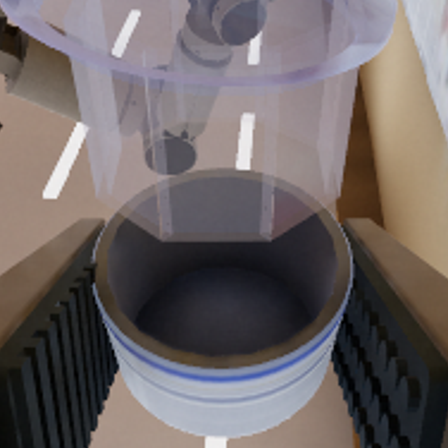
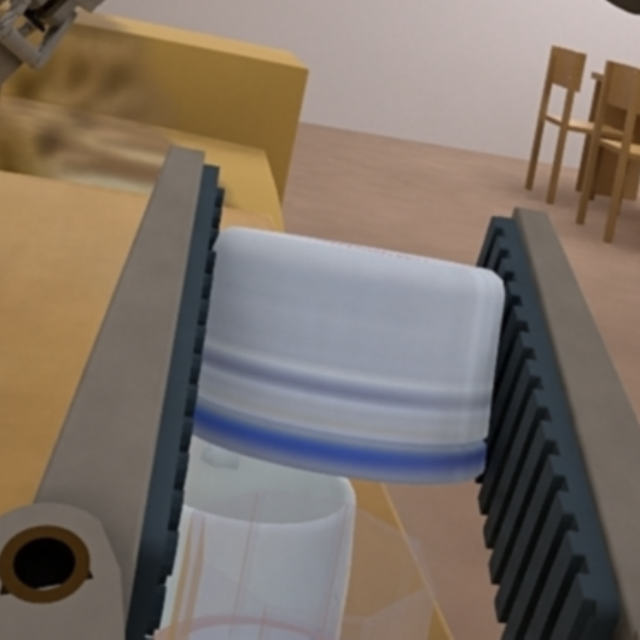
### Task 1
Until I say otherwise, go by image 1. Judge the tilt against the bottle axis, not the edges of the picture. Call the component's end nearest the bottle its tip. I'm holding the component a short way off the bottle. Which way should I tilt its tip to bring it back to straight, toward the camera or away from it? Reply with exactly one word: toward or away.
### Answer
away
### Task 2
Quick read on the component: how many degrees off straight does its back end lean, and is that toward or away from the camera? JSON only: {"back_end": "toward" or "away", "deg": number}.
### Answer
{"back_end": "away", "deg": 12}
